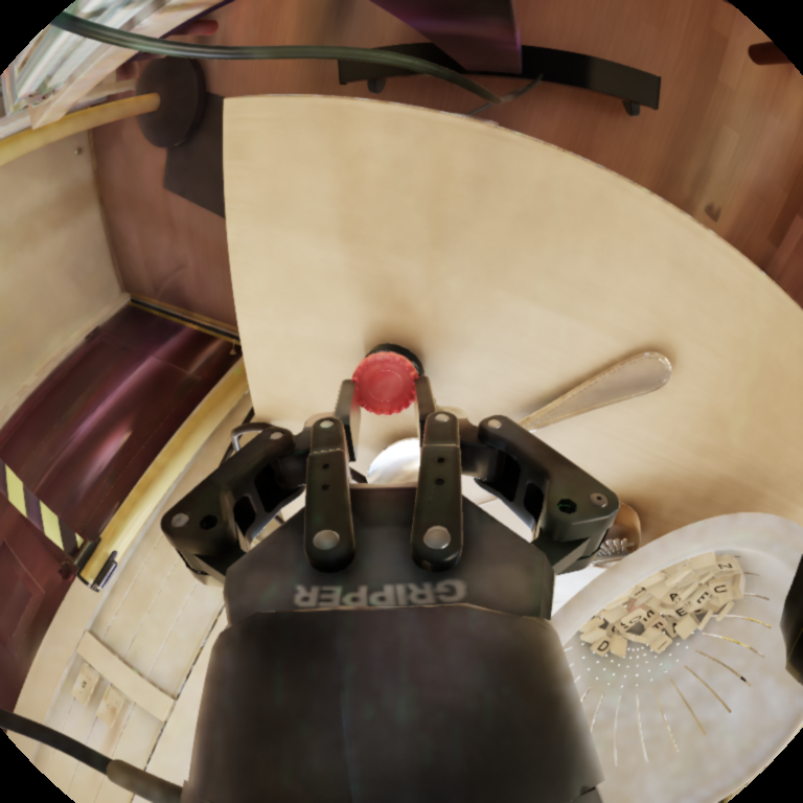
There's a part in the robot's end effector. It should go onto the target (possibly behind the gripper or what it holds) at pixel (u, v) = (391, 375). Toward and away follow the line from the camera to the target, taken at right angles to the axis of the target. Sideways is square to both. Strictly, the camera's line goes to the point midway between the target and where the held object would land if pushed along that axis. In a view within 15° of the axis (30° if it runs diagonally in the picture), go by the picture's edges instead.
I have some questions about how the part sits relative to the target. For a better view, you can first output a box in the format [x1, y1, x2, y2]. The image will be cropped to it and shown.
[290, 290, 430, 430]
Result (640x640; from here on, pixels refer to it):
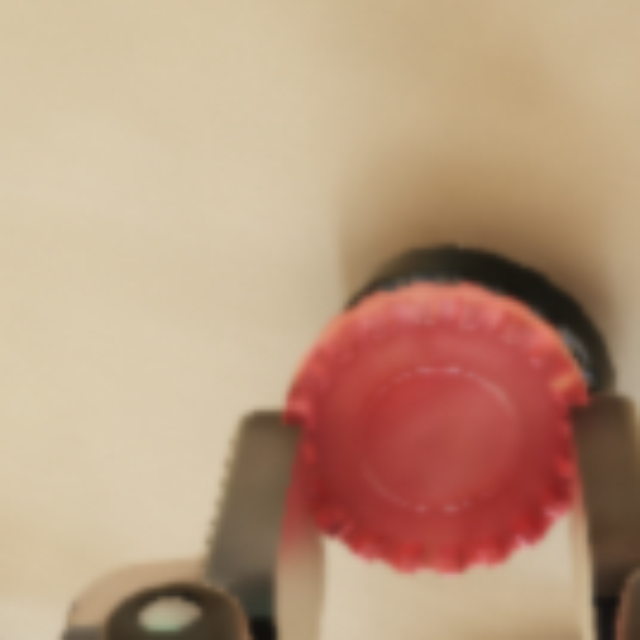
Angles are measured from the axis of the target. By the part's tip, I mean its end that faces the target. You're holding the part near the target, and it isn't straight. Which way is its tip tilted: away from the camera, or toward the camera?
away
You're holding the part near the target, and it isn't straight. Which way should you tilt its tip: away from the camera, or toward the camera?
toward
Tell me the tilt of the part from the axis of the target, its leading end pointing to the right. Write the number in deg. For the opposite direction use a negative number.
-13.0
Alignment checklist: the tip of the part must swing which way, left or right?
right
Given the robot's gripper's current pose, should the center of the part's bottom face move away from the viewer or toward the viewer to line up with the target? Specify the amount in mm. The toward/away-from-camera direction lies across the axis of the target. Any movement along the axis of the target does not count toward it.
3.6 mm away
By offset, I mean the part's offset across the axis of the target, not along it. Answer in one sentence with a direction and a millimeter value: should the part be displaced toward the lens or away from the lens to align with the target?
It should be displaced 3.6 mm away from the lens.
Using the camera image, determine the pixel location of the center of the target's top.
(463, 391)
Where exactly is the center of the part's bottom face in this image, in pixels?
(436, 421)
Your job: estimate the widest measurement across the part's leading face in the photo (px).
305
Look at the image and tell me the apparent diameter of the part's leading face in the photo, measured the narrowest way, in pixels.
271
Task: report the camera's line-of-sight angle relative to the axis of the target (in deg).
45.4
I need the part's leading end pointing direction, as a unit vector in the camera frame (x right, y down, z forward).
[-0.06, -0.50, 0.87]
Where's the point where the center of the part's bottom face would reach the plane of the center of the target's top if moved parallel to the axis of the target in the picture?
(466, 366)
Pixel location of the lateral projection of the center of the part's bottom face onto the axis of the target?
(434, 446)
